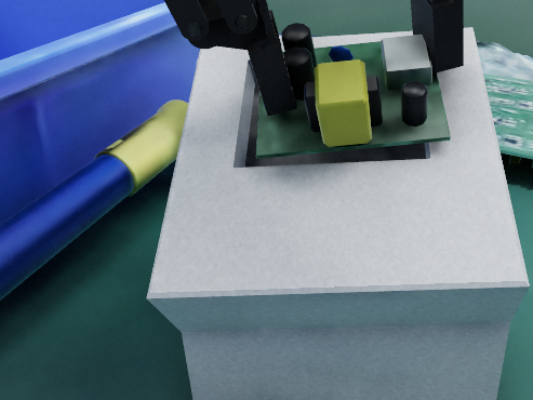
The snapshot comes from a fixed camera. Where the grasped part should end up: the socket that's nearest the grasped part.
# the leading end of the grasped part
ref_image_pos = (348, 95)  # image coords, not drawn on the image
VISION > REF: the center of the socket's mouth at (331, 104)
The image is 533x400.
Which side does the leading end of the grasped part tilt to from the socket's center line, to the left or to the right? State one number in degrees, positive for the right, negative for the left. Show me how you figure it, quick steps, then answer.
Leading end at (348, 95)
10 mm back along its center line: (345, 69)
If it were straight, that would be at (346, 69)
The difference has a component of 0.7 px to the left
At about 3.96 px/mm, that's 0.7 / 3.96 = 0.2 mm
Its tail end leans asin(0.2 / 10) = 1° that way, so its leading end points to the right
Answer: 1

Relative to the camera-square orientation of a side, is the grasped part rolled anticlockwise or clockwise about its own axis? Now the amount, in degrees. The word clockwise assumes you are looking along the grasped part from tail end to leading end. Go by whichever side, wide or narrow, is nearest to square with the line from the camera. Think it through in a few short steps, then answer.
Across its leading end, its midline runs from (260, 104) to (438, 86)
Square to the camera, that would run from (259, 107) to (438, 83)
So it's rolled about 3° clockwise
Answer: 3° clockwise

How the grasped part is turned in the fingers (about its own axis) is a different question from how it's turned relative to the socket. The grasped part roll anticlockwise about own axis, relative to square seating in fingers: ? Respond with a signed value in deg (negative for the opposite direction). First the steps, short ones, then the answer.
Across its leading end, its midline runs from (260, 104) to (438, 86)
Square in the fingers, that would run from (261, 117) to (434, 73)
So it's rolled about 11° clockwise
Answer: -11

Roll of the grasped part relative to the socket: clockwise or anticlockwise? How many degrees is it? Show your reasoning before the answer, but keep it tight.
Across its leading end, its midline runs from (260, 104) to (438, 86)
Matched to the socket, that would run from (260, 101) to (439, 89)
So it's rolled about 3° anticlockwise
Answer: 3° anticlockwise

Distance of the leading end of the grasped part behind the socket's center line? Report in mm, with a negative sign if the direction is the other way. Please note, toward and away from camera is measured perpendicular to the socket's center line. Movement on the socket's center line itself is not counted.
0.5
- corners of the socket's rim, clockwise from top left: (247, 59), (417, 49), (430, 158), (232, 167)
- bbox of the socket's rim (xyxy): [232, 49, 430, 167]
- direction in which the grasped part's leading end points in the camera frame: [0.10, 0.62, 0.78]
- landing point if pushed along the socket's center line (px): (349, 101)
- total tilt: 1°
